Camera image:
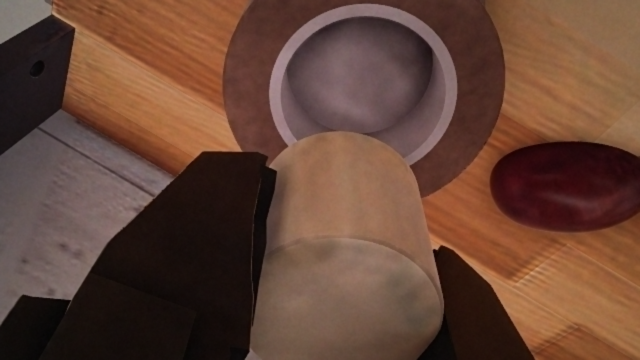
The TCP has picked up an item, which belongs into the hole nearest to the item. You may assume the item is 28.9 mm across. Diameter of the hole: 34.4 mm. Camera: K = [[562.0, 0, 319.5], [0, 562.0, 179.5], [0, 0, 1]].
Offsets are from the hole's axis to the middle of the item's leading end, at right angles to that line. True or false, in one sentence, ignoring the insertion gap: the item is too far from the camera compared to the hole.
True, it is too far from the camera.

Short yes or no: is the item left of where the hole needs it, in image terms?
Yes
